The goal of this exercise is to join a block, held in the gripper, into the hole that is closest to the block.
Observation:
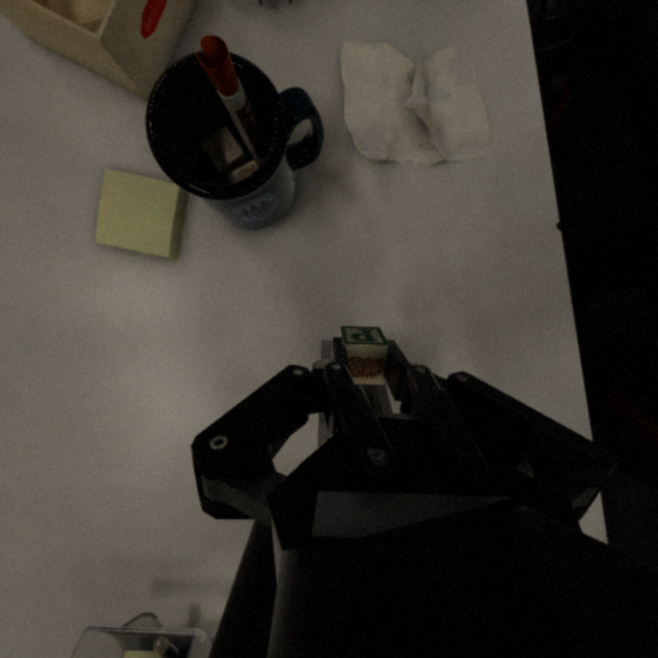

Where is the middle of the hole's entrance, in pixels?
[356, 395]
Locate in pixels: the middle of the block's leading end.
[358, 372]
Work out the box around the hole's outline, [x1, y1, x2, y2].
[333, 379, 383, 413]
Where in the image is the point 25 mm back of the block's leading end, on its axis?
[362, 340]
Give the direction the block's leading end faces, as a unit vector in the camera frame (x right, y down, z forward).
[-0.05, 0.92, 0.39]
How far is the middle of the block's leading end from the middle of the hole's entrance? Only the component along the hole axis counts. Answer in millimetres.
20.9 mm
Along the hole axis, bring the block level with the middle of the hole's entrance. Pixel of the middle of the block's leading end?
[355, 394]
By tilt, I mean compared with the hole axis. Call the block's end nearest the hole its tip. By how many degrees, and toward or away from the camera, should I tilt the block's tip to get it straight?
8 degrees, away from the camera.
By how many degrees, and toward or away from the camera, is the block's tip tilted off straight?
8 degrees, toward the camera.
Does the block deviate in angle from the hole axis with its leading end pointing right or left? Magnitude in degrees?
Right, 1°
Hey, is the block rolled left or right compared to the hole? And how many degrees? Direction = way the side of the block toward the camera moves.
Right, 1°
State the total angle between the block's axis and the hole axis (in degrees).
8°
